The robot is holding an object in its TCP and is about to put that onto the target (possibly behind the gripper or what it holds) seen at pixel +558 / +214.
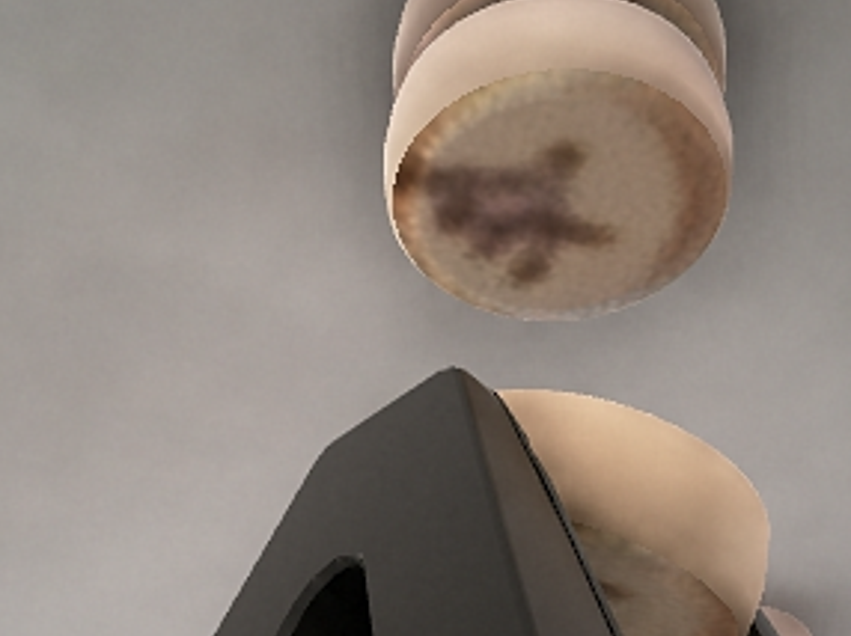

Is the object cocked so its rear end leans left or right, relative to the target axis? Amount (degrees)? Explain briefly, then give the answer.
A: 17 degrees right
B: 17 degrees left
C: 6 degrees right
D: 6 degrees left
Leading end at (589, 482)
10 mm back along its center line: (554, 605)
If it were straight, that would be at (595, 602)
The difference has a component of 42.1 px left
At about 14.71 px/mm, that's 42.1 / 14.71 = 2.9 mm
Its rear end leans asin(2.9 / 10) = 17° that way, so its leading end points right
=> B
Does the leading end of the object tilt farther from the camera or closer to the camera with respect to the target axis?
closer
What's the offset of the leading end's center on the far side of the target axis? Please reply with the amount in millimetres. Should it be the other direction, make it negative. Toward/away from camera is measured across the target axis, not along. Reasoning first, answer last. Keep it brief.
Leading end at (589, 482), target at (558, 214)
Gap along the axis ≈ 18.9 mm
Pushed straight on, it lands at (580, 291)
Its miss has a component of 78.4 px farther from the camera
Scale that way ≈ 9.26 px/mm
Offset = 78.4 / 9.26 = 8.5 mm
=> +8.5
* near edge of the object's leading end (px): (580, 382)
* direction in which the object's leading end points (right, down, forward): [0.30, -0.86, 0.42]
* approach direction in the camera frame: [0.03, -0.82, 0.57]
